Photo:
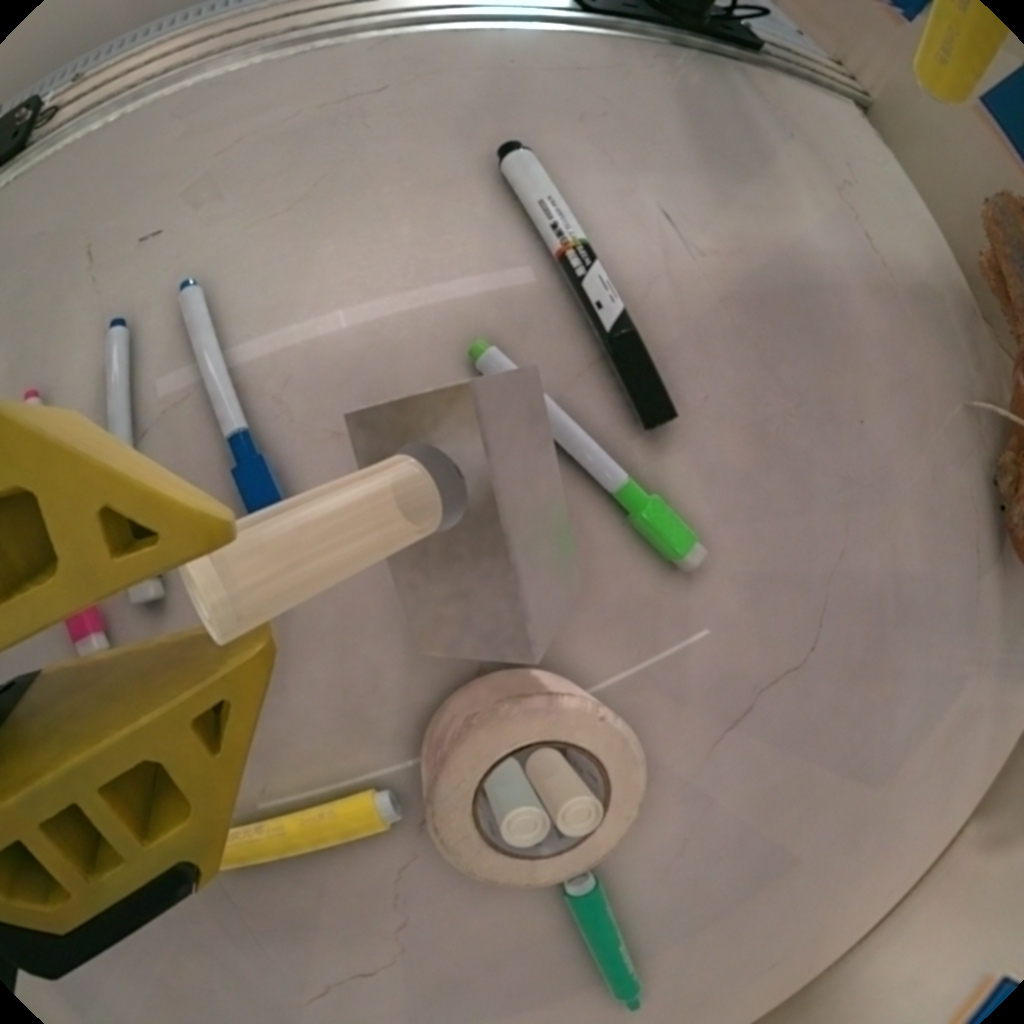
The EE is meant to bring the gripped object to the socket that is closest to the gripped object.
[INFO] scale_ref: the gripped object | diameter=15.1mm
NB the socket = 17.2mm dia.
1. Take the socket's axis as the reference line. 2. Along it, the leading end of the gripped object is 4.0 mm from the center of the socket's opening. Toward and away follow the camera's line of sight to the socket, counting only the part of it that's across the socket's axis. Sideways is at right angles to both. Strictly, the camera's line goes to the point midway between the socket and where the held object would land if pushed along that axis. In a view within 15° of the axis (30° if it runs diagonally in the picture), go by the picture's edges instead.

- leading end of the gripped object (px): (412, 495)
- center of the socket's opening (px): (425, 488)
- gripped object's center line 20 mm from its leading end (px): (316, 539)
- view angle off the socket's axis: 38.4°
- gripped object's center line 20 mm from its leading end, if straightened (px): (337, 540)
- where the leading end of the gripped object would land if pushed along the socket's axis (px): (424, 488)

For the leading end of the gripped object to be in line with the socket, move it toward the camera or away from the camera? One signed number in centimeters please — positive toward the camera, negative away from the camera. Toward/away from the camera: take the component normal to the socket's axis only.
0.01

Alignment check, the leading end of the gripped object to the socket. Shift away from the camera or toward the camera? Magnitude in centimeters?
0.01 cm toward

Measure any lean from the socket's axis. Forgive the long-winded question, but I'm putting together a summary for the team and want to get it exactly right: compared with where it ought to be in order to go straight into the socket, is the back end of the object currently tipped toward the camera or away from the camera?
Away

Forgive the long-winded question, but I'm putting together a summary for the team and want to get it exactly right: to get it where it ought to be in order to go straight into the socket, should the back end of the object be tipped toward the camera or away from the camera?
Toward
